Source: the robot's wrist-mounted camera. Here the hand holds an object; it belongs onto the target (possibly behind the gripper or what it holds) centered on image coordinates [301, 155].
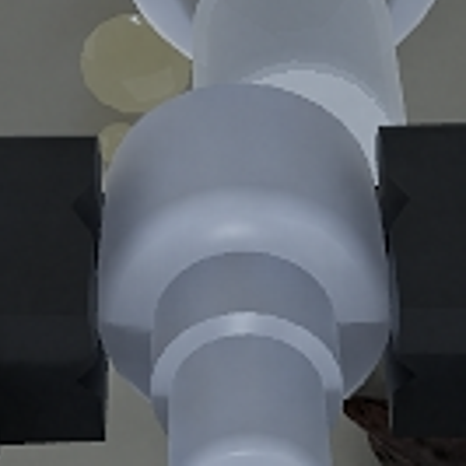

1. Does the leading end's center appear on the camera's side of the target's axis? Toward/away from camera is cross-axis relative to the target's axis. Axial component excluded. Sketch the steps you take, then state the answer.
Leading end at (239, 201), target at (301, 155)
Gap along the axis ≈ 1.9 mm
Pushed straight on, it lands at (239, 188)
Its miss has a component of 31.3 px away from the camera
Scale that way ≈ 10.92 px/mm
Offset = 31.3 / 10.92 = 2.9 mm
So: No

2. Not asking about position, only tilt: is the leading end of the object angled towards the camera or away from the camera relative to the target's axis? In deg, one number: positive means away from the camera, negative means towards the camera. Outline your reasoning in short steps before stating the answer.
If it were straight, the object would be seen about 31° from end-on
It's seen about 34° from end-on
Its rear end leans 34 - 31 = 3° away from the camera, so its leading end points towards the camera
So: -3
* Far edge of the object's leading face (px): (245, 314)
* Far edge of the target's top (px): (305, 244)
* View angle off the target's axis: 30 degrees
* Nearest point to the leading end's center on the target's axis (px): (302, 167)
